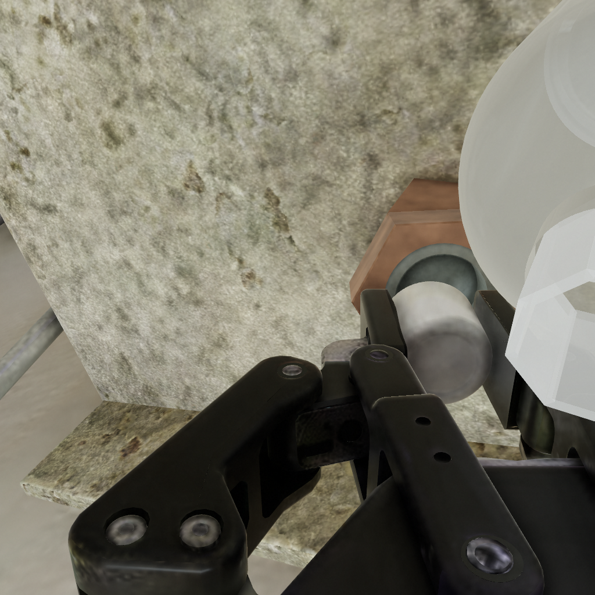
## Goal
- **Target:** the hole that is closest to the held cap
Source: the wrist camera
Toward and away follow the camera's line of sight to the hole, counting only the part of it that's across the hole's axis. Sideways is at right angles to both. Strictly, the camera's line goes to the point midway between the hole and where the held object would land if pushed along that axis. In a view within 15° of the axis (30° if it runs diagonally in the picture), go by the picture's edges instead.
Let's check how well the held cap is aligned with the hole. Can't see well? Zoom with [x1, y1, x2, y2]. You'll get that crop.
[260, 180, 510, 430]
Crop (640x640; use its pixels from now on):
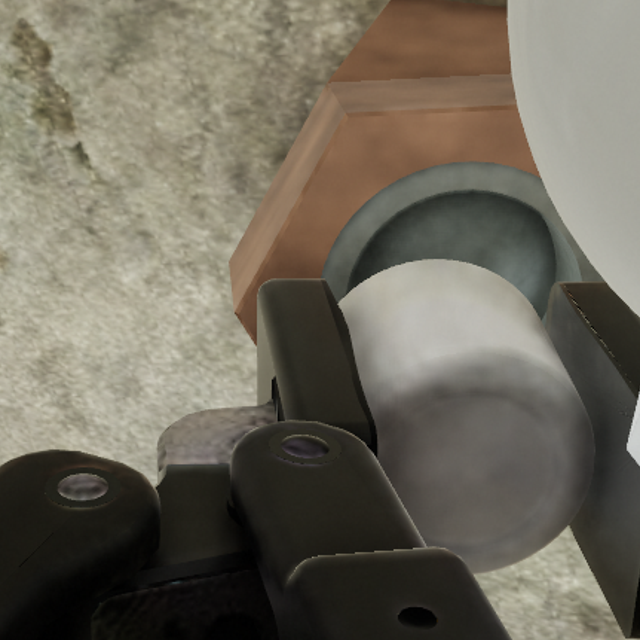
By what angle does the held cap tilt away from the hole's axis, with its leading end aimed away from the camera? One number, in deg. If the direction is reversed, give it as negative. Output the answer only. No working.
-6
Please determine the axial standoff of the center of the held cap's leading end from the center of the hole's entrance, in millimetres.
23.4 mm
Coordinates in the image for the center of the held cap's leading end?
(428, 367)
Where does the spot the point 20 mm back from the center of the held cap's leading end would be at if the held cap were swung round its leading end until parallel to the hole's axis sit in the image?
(459, 432)
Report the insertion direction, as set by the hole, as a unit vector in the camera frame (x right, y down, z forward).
[0.05, -0.28, 0.96]
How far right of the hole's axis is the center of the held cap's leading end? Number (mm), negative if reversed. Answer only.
-7.1
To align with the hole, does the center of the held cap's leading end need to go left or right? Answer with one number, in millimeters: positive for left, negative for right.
-7.1
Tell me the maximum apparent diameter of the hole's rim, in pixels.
240 px
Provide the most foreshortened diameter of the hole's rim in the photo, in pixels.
222 px
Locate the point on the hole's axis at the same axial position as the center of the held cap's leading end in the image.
(499, 364)
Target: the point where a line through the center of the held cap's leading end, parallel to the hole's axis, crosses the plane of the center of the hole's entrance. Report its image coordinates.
(400, 307)
